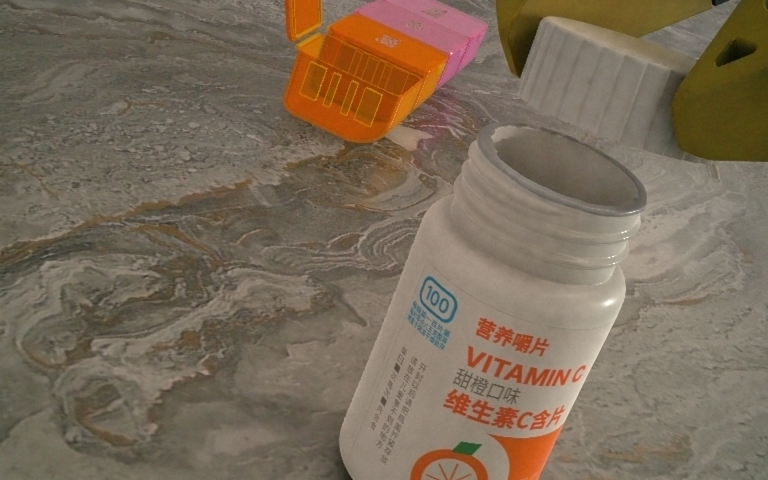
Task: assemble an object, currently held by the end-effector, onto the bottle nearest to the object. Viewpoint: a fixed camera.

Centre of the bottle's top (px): [564, 164]
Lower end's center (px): [618, 125]
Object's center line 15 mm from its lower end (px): [645, 50]
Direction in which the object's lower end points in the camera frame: [-0.30, 0.92, 0.27]
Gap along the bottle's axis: 11 mm
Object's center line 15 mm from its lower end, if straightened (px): [650, 54]
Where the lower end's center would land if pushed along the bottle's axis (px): [596, 175]
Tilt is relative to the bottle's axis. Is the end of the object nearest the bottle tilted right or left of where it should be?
right
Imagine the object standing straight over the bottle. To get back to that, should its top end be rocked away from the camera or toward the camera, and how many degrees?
Toward the camera, 10 degrees.
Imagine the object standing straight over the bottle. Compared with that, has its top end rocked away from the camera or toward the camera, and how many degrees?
Away from the camera, 10 degrees.
